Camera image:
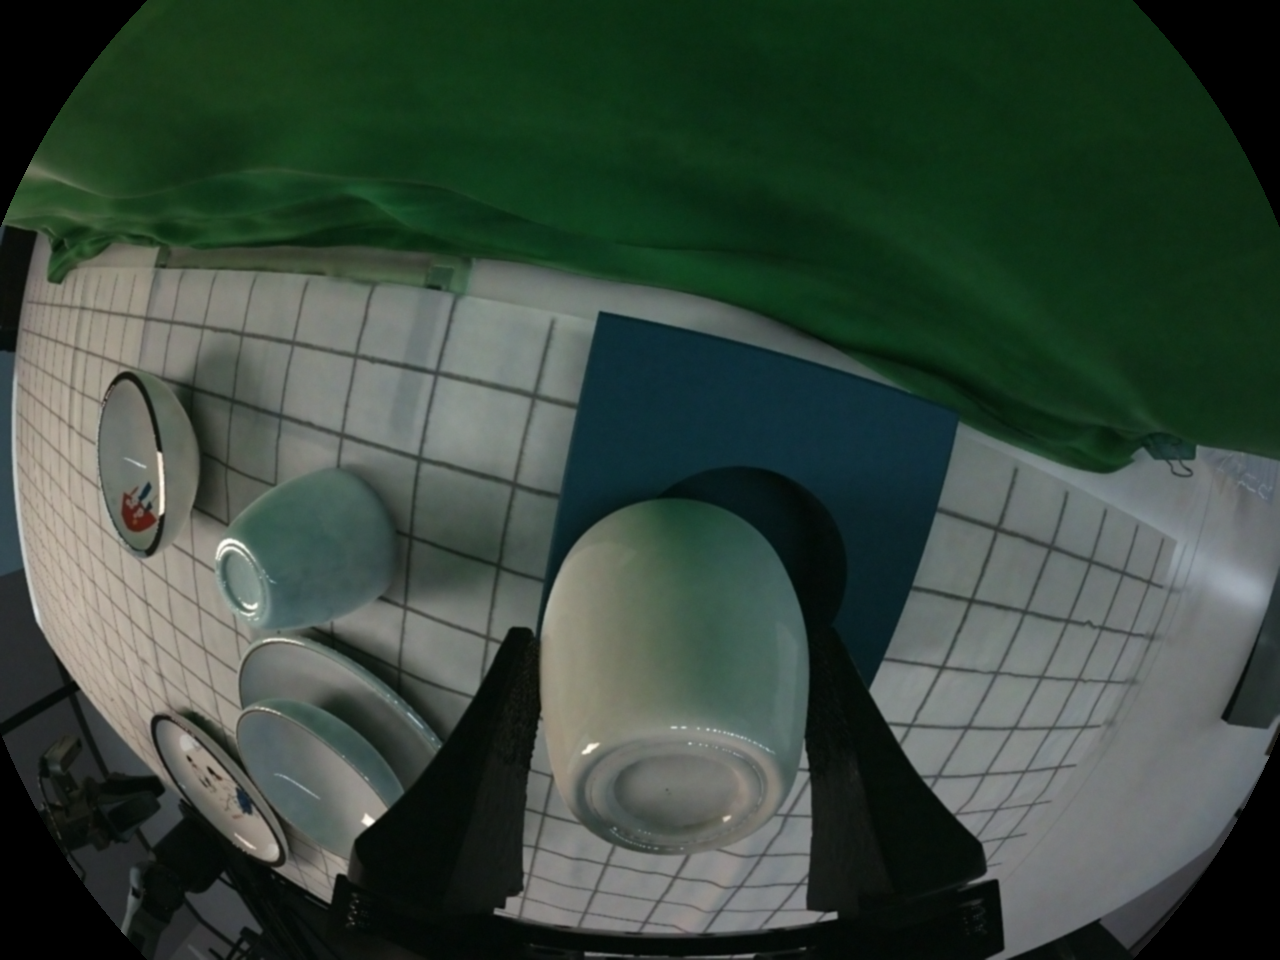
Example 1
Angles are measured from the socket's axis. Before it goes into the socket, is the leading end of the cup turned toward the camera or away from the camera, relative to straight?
toward

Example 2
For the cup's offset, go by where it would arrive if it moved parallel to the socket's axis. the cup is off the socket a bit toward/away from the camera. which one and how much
away, 3 mm

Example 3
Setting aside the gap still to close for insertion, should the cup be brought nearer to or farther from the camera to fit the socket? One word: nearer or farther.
nearer

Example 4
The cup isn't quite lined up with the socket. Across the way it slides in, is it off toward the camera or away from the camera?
away

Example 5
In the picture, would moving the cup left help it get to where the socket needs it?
No

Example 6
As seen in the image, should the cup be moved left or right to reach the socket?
Right
